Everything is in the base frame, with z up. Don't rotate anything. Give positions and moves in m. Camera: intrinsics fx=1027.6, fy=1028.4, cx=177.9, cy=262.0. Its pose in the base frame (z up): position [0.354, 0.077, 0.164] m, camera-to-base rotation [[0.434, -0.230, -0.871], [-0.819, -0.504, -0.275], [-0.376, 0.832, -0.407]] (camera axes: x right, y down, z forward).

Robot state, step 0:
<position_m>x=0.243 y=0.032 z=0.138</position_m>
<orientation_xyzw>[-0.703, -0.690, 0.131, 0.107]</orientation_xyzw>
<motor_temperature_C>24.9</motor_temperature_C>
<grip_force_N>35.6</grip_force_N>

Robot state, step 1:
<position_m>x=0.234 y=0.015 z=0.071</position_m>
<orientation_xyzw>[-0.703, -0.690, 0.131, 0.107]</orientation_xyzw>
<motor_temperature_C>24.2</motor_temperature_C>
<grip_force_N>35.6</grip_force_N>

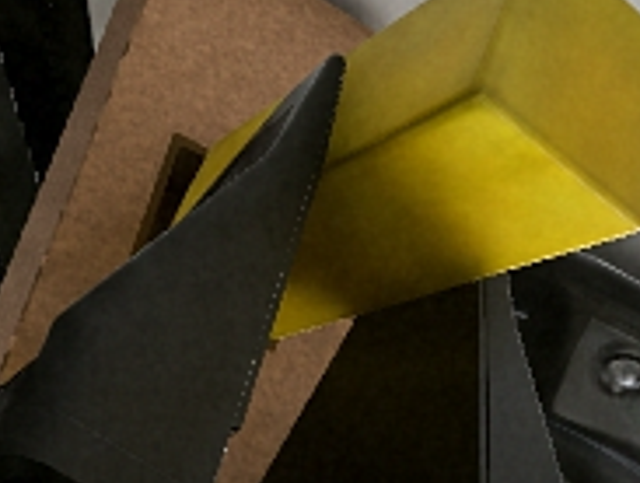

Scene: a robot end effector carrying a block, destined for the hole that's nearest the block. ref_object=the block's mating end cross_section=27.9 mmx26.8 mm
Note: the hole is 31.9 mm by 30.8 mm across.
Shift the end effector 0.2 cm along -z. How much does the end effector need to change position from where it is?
x=0.000 y=0.000 z=-0.002
